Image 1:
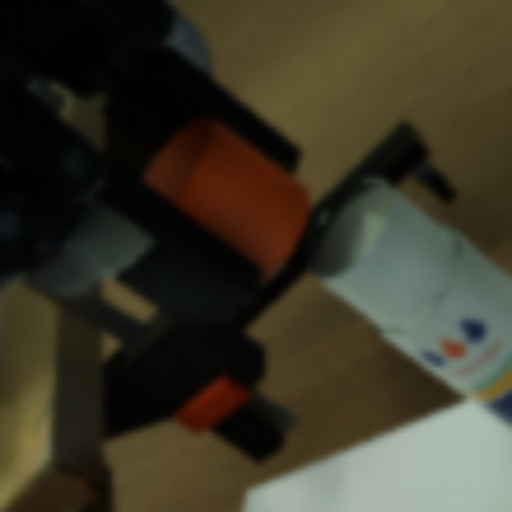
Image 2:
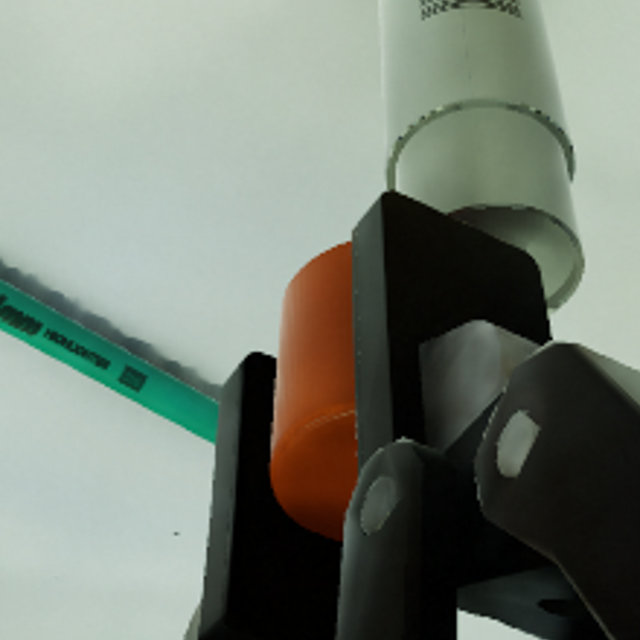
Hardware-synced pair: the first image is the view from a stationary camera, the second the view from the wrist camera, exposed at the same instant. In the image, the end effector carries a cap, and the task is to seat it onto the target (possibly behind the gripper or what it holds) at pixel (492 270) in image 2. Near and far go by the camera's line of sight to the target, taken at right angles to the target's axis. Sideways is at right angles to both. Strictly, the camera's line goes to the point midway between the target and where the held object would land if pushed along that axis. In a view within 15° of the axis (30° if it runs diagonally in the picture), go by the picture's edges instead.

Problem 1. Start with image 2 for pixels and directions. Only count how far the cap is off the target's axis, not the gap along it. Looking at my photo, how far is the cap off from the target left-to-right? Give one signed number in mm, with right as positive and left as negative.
-13.1 mm
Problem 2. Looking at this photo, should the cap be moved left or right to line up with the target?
It should be moved right.
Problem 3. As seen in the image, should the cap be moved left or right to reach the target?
Right
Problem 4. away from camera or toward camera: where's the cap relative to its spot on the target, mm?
toward camera, 3.8 mm
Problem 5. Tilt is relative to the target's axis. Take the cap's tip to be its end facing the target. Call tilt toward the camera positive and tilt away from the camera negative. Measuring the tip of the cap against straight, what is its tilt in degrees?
-2°
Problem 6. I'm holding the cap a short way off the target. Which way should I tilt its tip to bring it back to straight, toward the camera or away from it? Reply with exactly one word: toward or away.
toward
